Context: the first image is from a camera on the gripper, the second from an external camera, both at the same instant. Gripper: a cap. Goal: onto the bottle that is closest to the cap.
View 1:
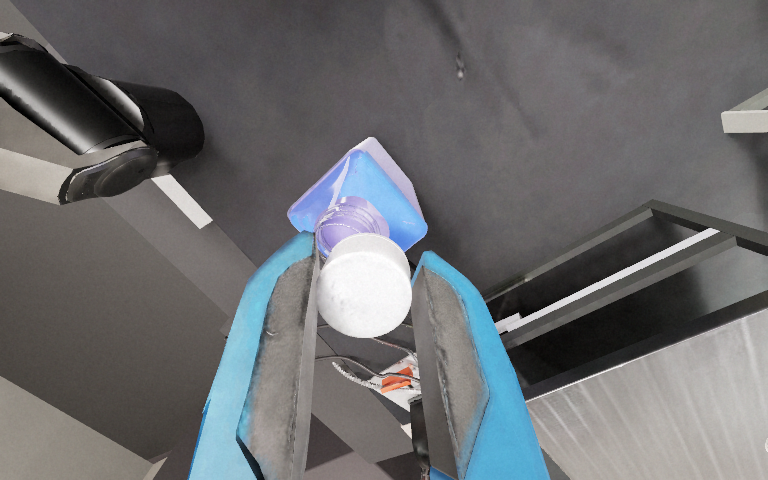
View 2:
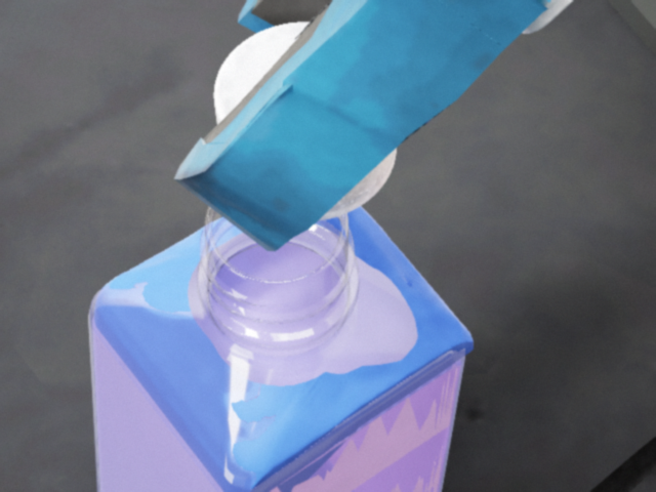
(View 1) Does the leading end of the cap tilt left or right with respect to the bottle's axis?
right
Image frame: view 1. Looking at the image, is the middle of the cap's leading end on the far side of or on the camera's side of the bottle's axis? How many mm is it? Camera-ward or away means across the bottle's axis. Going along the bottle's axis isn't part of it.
1.4 mm to the far side
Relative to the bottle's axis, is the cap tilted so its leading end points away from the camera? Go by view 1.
yes
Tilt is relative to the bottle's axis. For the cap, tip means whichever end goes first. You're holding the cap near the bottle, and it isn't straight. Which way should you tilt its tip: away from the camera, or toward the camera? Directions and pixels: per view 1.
toward
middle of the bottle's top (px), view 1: [339, 253]
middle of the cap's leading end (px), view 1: [367, 273]
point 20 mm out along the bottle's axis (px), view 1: [331, 275]
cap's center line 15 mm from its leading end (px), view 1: [364, 288]
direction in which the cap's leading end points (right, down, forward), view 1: [0.02, -0.31, 0.95]
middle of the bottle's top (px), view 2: [276, 221]
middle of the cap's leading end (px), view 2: [308, 150]
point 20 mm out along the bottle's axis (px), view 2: [279, 170]
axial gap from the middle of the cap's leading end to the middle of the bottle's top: 8.8 mm
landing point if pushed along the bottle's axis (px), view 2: [306, 172]
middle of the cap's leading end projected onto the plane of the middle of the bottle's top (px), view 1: [368, 263]
